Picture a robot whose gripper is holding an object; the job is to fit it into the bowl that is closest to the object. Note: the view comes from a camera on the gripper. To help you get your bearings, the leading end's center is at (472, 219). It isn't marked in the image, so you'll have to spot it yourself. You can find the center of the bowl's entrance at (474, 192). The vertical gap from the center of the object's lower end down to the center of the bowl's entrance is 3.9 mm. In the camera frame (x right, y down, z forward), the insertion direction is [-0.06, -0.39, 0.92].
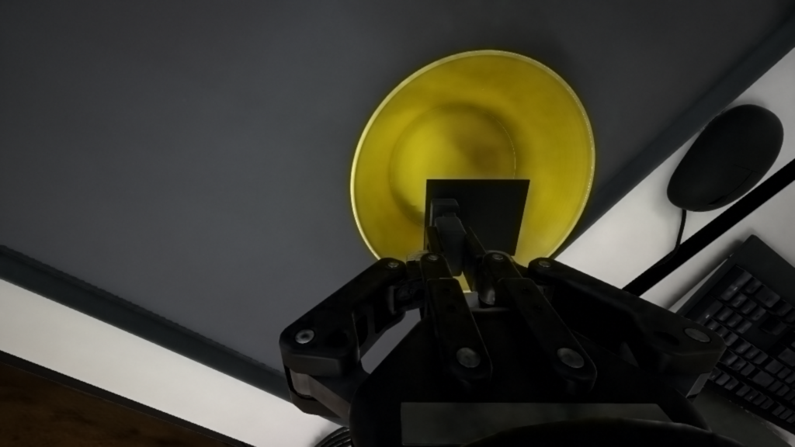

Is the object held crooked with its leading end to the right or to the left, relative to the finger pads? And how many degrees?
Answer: 0°
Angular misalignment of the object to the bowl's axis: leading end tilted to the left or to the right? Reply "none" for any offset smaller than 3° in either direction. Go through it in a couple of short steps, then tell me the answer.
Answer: Leading end at (472, 219)
30 mm back along its center line: (483, 238)
If it were straight, that would be at (487, 237)
The difference has a component of 3.4 px to the left
At about 1.53 px/mm, that's 3.4 / 1.53 = 2.2 mm
Its back end leans asin(2.2 / 30) = 4° that way, so its leading end points to the right
Final answer: Right
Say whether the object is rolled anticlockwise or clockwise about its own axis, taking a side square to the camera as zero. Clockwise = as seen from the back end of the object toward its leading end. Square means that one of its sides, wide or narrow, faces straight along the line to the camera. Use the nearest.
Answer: Clockwise
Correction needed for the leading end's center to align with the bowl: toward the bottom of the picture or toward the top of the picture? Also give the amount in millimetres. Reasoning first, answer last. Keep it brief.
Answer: Leading end at (472, 219), bowl at (474, 192)
Gap along the axis ≈ 3.9 mm
Pushed straight in, it lands at (471, 217)
Its miss has a component of 24.7 px toward the bottom of the picture
Scale that way ≈ 1.29 px/mm
Offset = 24.7 / 1.29 = 19.1 mm
Final answer: Up, 19.1 mm
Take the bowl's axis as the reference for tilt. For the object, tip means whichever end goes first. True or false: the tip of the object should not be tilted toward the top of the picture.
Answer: True
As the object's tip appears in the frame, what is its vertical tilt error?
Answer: Tip tilted up
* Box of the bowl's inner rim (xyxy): [354, 55, 591, 290]
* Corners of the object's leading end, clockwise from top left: (426, 178), (529, 179), (513, 254), (423, 254)
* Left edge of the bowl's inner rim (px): (354, 194)
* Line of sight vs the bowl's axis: 25°
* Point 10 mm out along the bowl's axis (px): (478, 196)
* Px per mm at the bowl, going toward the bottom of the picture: 1.3
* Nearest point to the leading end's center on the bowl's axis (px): (476, 194)
